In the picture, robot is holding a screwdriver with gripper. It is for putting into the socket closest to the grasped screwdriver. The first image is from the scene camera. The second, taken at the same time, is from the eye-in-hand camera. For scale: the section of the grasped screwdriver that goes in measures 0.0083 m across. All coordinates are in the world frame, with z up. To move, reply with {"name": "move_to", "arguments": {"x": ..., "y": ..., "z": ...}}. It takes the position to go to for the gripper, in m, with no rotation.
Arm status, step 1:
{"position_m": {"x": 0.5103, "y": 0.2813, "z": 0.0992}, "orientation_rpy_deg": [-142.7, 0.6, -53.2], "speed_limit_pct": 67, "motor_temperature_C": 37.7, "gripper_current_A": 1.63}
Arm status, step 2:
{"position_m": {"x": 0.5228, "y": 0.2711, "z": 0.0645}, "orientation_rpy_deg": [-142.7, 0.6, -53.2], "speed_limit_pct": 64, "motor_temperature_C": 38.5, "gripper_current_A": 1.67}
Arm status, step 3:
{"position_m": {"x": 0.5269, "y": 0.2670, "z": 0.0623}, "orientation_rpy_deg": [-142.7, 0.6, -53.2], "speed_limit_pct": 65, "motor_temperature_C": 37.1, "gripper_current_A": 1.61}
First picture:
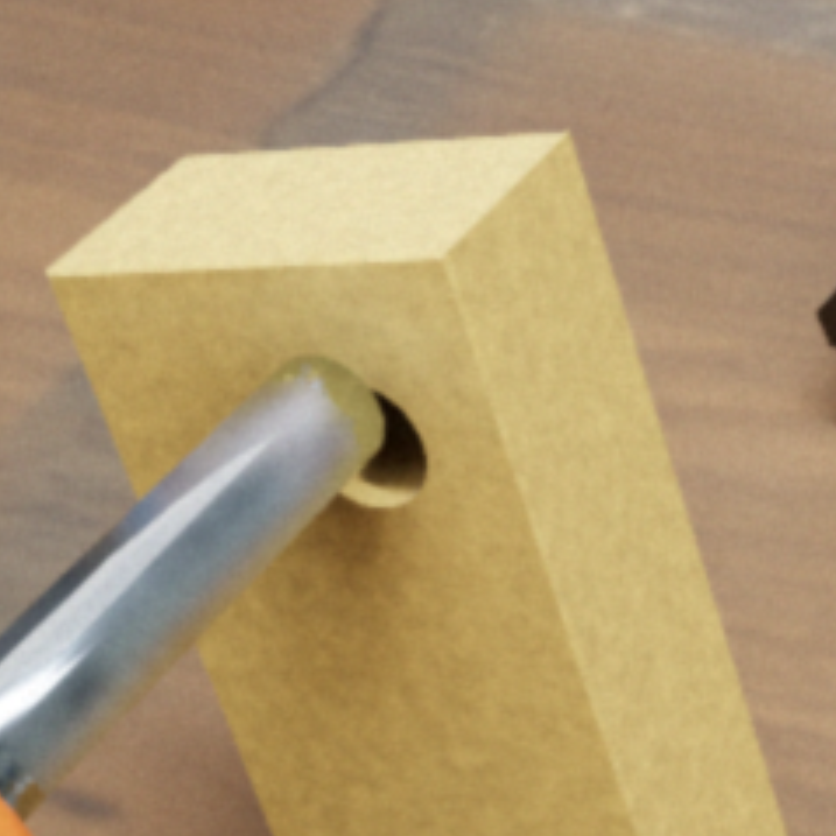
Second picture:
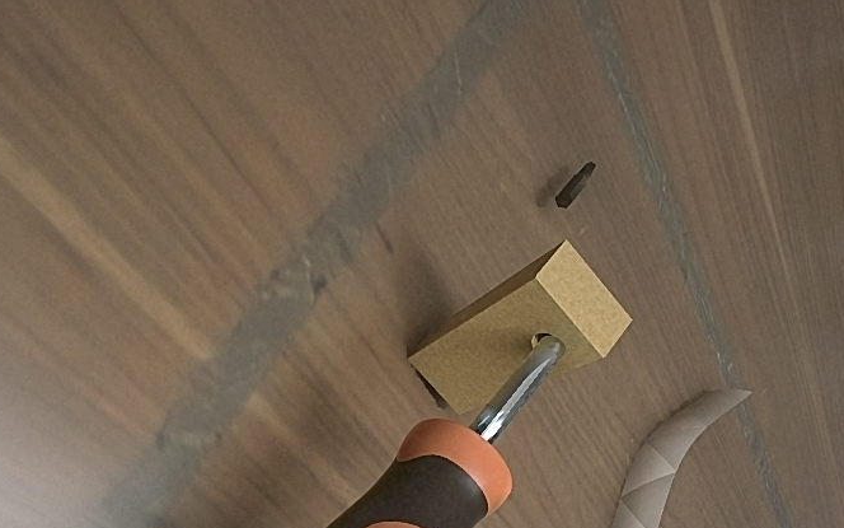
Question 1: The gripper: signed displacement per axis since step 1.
{"x": 0.0166, "y": -0.0143, "z": -0.0369}

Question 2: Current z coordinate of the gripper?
0.0623
